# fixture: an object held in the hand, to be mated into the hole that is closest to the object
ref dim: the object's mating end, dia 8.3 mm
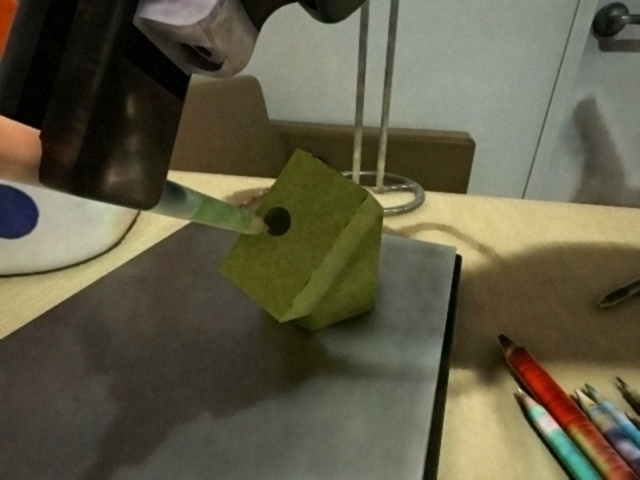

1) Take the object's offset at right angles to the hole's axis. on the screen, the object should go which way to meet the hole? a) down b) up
b
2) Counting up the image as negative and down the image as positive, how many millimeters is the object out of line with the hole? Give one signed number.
+4.1 mm
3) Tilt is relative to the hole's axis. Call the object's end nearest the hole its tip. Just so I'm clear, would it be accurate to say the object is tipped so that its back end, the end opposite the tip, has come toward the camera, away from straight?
Yes
